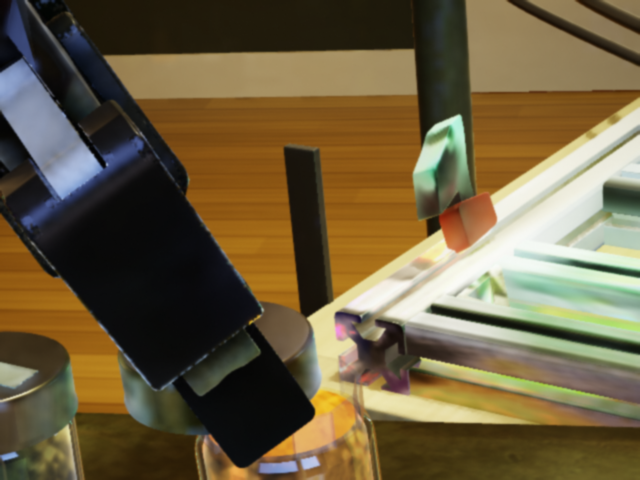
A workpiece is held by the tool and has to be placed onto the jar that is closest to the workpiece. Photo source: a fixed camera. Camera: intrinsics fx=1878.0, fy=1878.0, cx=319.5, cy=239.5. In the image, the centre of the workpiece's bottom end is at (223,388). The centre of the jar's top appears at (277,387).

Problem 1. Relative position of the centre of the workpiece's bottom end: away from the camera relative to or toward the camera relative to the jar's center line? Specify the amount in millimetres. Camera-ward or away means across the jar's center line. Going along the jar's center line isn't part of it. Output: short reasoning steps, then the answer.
Lower end at (223,388), jar at (277,387)
Gap along the axis ≈ 3.9 mm
Pushed straight on, it lands at (225,403)
Its miss has a component of 9.3 px toward the camera
Scale that way ≈ 1.86 px/mm
Offset = 9.3 / 1.86 = 5.0 mm
Answer: toward, 5.0 mm

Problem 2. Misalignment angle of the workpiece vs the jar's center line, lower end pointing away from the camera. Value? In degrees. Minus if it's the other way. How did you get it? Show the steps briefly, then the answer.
If it were straight, the workpiece would be seen about 65° from end-on
It's seen about 64° from end-on
Its rear end leans 65 - 64 = 1° toward the camera, so its lower end points away from the camera
Answer: 1

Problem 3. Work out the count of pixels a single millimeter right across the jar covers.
4.3

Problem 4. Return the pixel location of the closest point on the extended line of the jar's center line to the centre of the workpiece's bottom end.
(276,373)
